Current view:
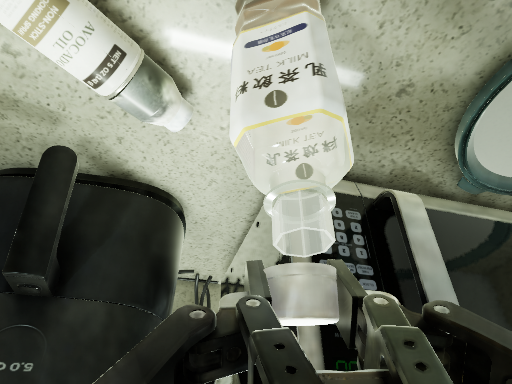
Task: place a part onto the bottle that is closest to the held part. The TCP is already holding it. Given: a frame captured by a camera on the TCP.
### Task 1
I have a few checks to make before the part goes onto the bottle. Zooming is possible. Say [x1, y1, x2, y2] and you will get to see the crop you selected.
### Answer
[210, 180, 350, 320]
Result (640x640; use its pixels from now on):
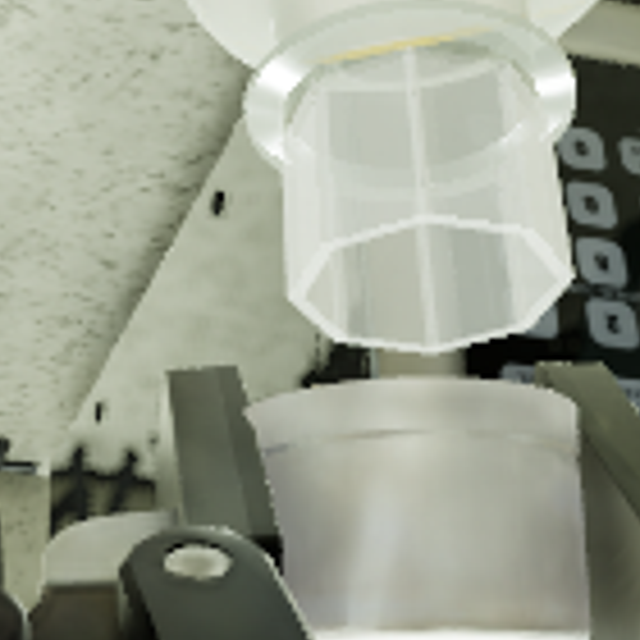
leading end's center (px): (404, 408)
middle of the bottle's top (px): (429, 289)
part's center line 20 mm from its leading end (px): (417, 631)
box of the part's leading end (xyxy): [237, 376, 574, 436]
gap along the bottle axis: 8.2 mm
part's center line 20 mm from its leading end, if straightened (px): (423, 619)
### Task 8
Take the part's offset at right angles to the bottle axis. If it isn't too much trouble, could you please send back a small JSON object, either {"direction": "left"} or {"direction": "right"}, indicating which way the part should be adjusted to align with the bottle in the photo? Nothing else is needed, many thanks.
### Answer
{"direction": "right"}
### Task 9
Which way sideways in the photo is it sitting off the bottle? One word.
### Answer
left
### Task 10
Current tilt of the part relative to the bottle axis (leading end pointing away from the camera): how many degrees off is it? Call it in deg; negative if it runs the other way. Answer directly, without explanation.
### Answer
-15.2
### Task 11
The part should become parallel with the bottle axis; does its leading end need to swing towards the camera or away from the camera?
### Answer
away
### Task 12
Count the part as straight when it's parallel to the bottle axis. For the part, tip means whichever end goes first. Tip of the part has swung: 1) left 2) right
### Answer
2
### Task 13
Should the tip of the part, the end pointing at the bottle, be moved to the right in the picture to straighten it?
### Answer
No
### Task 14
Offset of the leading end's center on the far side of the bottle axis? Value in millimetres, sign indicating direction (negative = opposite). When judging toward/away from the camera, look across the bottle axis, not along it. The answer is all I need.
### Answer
+7.9
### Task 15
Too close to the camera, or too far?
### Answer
Too far.
